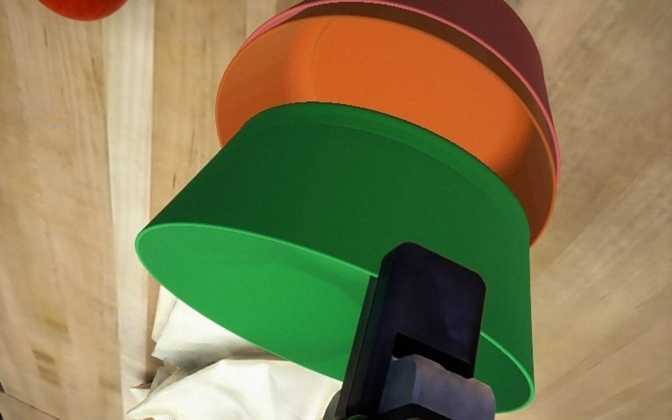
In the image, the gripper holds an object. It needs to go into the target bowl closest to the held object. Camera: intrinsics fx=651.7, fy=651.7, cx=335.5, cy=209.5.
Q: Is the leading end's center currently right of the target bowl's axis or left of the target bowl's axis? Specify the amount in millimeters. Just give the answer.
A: Right, 5 mm
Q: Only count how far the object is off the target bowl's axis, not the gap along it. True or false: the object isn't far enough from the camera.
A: True
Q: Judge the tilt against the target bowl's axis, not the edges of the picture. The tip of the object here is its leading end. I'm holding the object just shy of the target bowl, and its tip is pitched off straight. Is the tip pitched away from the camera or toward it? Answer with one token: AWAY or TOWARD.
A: TOWARD
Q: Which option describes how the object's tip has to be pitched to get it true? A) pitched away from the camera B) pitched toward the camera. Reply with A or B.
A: A
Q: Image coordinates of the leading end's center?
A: (378, 196)
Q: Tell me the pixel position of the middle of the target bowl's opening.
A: (374, 171)
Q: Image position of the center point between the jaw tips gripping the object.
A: (432, 270)
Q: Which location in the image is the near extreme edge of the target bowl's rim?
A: (432, 36)
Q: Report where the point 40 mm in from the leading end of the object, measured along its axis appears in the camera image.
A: (334, 308)
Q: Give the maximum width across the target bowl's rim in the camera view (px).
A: 349 px
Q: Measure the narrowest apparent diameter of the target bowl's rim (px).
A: 240 px
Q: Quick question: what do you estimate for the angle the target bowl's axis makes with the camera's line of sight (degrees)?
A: 47°
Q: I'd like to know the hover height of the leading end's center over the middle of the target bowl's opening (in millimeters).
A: 15 mm
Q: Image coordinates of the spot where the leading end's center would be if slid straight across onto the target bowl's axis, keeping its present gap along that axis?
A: (360, 201)
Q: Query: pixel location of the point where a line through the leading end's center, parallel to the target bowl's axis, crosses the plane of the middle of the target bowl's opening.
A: (391, 166)
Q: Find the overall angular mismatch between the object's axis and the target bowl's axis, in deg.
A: 14°
